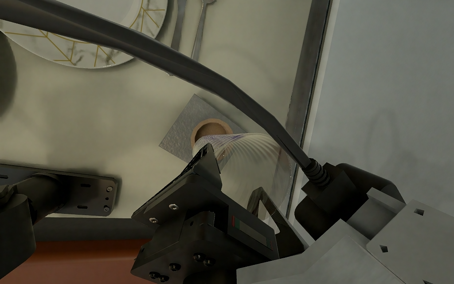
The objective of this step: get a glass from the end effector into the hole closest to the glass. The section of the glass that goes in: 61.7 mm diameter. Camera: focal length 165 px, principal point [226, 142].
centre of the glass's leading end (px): [209, 151]
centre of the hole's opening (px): [213, 140]
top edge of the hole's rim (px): [212, 122]
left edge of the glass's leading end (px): [192, 153]
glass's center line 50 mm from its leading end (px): [218, 157]
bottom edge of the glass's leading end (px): [209, 167]
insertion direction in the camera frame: [-0.22, -0.17, 0.96]
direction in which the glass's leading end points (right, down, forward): [-0.37, -0.12, 0.92]
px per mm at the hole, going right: 0.6
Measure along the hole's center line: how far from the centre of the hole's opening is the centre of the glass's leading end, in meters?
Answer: Unclear when looking along the axis: roughly 0.0000 to 0.0180 m. A look from the side would help.
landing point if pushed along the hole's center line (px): [208, 150]
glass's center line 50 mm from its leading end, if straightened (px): [213, 159]
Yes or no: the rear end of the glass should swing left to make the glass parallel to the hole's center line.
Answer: yes
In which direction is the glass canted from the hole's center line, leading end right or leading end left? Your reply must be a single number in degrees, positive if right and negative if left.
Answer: -8
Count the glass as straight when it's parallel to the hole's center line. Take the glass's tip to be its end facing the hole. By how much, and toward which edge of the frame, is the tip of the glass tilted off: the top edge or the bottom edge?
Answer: 2° toward the bottom edge
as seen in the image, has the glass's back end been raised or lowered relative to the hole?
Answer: it's been raised.
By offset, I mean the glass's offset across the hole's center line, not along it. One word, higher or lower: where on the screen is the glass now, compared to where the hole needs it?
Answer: lower
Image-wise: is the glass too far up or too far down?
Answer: Too far down
